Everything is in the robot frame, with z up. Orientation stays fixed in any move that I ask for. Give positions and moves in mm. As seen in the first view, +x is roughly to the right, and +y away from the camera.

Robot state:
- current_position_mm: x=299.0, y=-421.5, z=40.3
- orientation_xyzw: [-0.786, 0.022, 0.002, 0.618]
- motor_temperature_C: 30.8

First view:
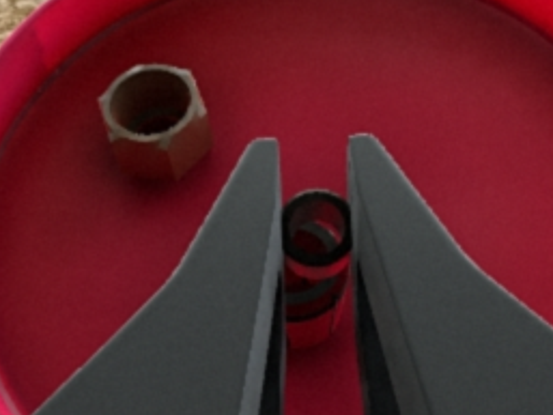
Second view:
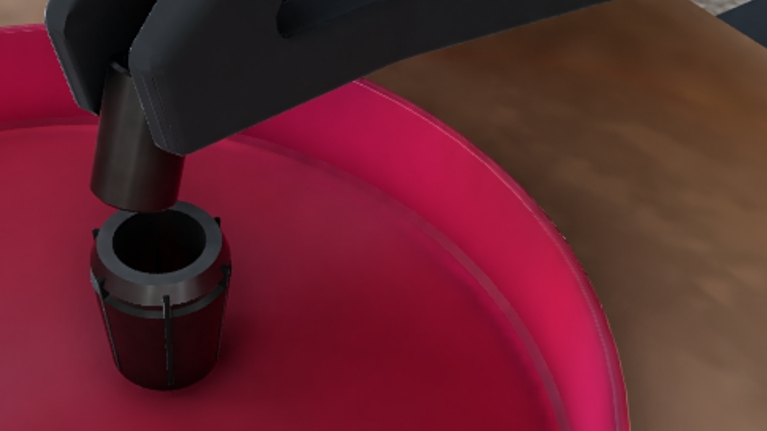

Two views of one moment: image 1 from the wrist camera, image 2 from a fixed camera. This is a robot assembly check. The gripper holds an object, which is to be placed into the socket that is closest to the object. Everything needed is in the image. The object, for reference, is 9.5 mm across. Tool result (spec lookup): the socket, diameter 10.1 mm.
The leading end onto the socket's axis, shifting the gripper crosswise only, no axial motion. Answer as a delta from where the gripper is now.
x=-3.5, y=0.3, z=0.0
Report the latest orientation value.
[-0.786, 0.022, 0.002, 0.618]
